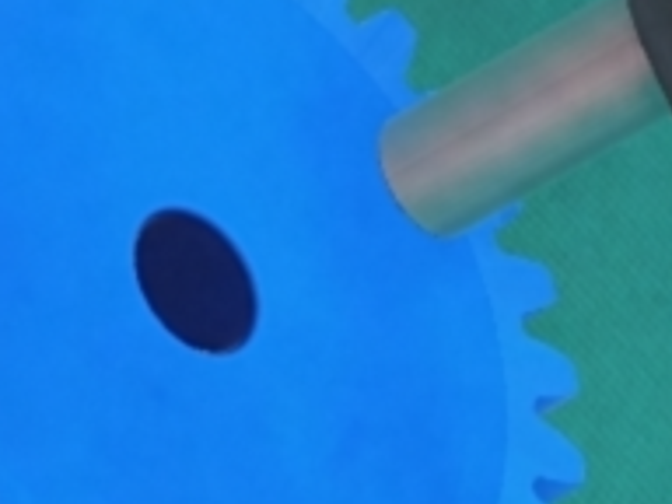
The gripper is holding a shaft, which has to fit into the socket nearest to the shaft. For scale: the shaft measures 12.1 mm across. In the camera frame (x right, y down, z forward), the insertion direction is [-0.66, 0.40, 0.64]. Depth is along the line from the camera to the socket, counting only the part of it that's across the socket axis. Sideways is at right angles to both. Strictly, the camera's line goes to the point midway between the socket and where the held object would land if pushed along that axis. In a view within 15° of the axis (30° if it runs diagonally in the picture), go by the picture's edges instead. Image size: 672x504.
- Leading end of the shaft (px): (420, 179)
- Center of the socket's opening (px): (197, 280)
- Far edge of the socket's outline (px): (239, 254)
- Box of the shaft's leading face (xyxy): [374, 117, 465, 240]
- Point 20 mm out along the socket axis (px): (337, 191)
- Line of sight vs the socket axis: 48.5°
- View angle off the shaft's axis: 59.4°
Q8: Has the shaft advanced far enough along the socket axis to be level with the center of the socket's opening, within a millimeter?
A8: No
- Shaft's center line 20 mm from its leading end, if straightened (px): (571, 83)
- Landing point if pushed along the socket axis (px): (210, 311)
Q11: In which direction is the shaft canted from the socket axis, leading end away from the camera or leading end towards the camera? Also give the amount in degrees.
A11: Towards, 8.6°
